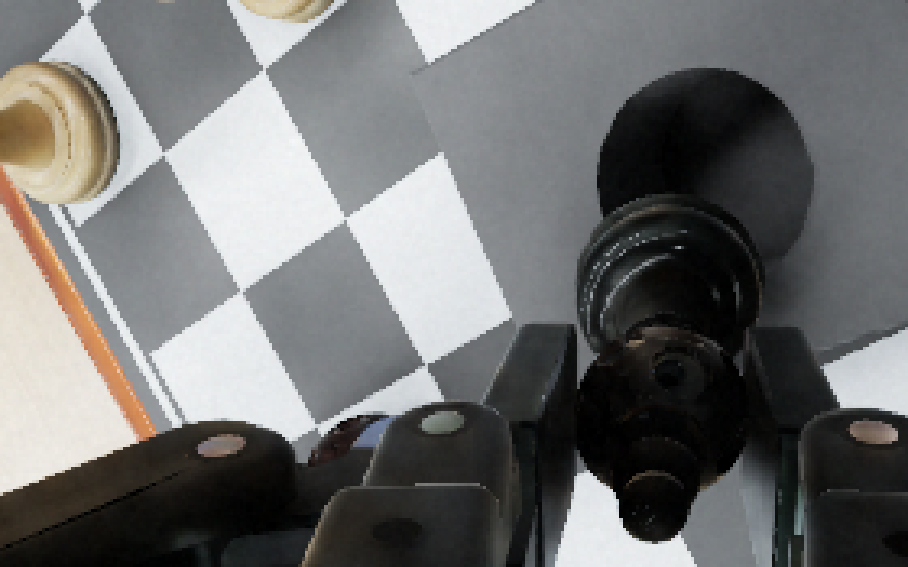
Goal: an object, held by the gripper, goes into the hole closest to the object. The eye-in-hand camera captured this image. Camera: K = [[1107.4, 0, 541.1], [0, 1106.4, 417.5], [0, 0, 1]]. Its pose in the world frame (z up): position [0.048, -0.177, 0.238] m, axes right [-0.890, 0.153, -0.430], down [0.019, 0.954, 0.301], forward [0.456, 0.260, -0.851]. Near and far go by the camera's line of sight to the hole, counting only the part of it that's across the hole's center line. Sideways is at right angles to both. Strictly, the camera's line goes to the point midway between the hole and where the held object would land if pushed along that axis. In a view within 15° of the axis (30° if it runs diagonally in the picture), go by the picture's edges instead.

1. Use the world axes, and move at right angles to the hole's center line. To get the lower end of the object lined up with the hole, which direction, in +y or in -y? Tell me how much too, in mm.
14 mm -y
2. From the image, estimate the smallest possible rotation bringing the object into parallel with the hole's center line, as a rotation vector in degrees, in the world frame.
[12, 17, 0]
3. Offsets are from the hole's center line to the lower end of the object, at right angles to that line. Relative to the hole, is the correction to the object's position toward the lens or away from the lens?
Toward the lens
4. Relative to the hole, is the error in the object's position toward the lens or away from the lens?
Away from the lens
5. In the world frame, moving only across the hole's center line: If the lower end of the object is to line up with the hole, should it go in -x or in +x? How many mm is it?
4 mm -x
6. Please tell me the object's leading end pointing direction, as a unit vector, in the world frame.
[0.29, -0.20, -0.94]
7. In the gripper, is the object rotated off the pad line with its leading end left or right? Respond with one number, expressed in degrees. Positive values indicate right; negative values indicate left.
1
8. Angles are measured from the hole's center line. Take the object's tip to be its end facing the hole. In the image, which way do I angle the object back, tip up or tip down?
Tip down
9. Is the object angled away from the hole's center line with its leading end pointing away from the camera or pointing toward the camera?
away
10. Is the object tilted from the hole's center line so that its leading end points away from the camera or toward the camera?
away
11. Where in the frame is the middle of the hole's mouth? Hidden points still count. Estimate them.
[700, 185]
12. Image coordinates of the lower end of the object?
[668, 283]
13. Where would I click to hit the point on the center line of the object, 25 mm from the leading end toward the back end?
[666, 349]
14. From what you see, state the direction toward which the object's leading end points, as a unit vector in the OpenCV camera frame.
[0.11, -0.47, 0.88]
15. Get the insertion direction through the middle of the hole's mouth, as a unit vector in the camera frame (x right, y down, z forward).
[0.43, -0.30, 0.85]
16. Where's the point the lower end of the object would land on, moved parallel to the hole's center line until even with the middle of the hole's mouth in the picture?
[683, 274]
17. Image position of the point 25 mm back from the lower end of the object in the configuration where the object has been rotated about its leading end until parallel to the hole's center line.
[607, 319]
